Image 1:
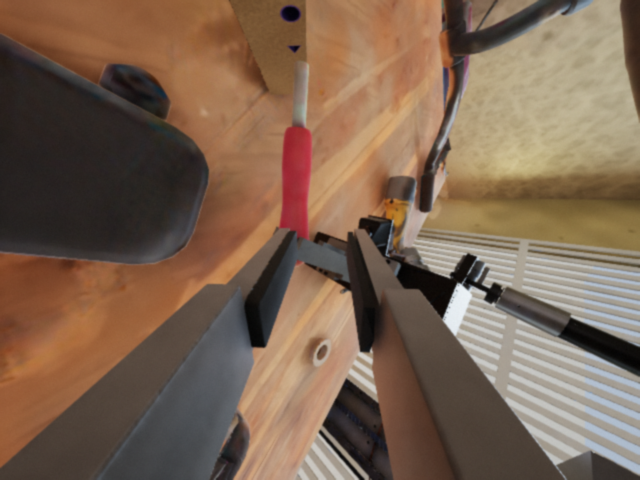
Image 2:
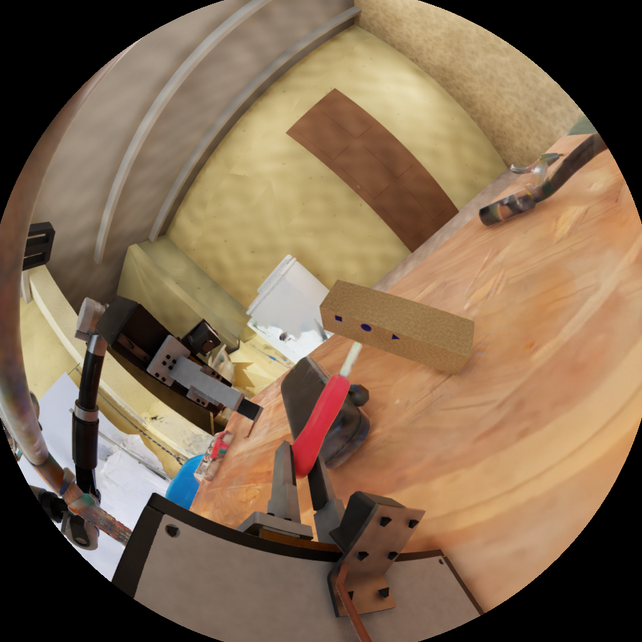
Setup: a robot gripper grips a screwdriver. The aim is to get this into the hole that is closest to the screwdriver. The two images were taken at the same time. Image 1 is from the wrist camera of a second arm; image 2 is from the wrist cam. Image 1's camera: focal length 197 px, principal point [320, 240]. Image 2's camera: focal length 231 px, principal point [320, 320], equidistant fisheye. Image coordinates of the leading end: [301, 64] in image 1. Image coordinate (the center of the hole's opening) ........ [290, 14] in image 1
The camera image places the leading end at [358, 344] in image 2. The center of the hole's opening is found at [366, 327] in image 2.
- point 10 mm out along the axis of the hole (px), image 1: [292, 39]
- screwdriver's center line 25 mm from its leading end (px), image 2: [344, 371]
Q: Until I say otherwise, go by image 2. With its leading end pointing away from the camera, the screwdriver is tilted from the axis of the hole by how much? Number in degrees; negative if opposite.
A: -8
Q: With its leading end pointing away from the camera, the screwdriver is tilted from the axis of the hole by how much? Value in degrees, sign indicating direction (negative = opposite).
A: -8
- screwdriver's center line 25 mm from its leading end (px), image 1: [299, 118]
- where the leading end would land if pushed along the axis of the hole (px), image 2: [367, 325]
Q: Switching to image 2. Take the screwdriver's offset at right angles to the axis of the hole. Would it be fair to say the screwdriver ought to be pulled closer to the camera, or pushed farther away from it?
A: pushed
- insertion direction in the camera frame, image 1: [-0.06, -0.96, -0.29]
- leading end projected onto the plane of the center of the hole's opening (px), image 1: [298, 15]
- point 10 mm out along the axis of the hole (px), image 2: [361, 336]
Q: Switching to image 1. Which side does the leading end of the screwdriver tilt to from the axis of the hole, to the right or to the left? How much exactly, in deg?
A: 8° right
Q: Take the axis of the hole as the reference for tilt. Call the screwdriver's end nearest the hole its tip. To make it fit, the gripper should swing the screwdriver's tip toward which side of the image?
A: Left
